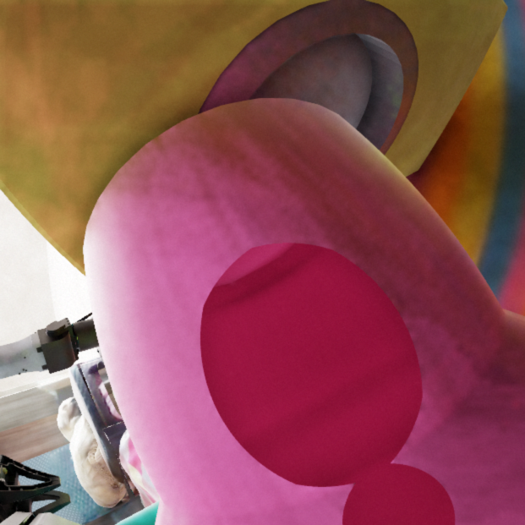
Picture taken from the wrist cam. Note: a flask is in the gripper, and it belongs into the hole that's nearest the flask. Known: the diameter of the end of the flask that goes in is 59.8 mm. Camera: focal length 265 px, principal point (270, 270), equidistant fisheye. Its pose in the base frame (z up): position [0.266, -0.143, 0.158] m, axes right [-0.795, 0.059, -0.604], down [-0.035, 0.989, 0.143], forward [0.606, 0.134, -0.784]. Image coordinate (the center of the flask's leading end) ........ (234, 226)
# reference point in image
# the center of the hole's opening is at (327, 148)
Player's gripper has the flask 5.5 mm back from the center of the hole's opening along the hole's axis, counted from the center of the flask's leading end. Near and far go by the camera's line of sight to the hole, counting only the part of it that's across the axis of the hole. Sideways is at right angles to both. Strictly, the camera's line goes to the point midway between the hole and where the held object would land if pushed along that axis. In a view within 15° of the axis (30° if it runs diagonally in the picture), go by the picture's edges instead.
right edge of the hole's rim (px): (403, 82)
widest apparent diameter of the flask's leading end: 266 px
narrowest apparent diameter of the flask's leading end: 168 px
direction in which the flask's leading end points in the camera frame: [-0.46, -0.81, 0.37]
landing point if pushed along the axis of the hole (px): (220, 209)
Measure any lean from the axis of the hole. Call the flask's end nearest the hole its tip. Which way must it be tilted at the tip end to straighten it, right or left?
left
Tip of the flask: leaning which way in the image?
Right
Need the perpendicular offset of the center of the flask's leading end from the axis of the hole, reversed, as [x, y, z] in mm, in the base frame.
[-16.4, -15.0, -21.0]
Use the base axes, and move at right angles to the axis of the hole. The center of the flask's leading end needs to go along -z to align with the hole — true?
yes
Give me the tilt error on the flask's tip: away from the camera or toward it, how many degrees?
Away from the camera, 6°
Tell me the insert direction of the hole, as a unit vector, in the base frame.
[0.68, -0.74, 0.00]
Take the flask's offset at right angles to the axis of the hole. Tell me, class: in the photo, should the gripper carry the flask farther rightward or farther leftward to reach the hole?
It should carry it farther rightward.
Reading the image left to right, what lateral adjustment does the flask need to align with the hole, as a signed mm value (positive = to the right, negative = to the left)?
+27.7 mm
